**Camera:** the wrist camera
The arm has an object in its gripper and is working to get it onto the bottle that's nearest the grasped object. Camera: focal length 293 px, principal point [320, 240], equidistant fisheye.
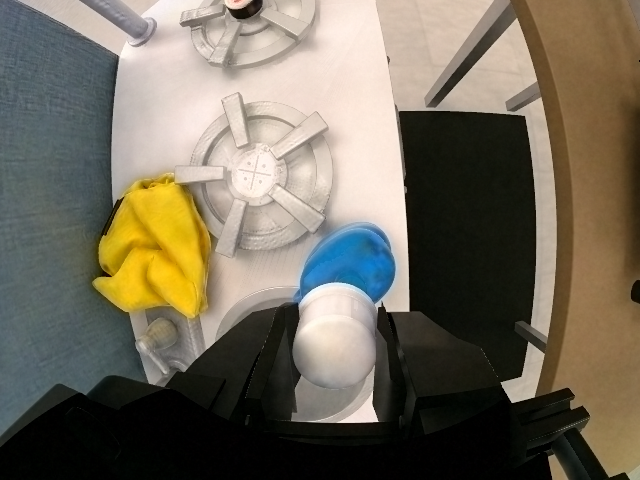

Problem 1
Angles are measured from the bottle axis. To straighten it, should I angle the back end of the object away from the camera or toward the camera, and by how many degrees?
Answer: Away from the camera, 2 degrees
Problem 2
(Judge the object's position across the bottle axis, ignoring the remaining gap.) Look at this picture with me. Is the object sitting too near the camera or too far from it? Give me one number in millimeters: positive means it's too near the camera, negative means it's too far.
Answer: +3 mm
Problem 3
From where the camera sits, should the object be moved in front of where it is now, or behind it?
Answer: behind
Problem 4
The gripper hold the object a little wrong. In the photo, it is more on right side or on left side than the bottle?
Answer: Left side
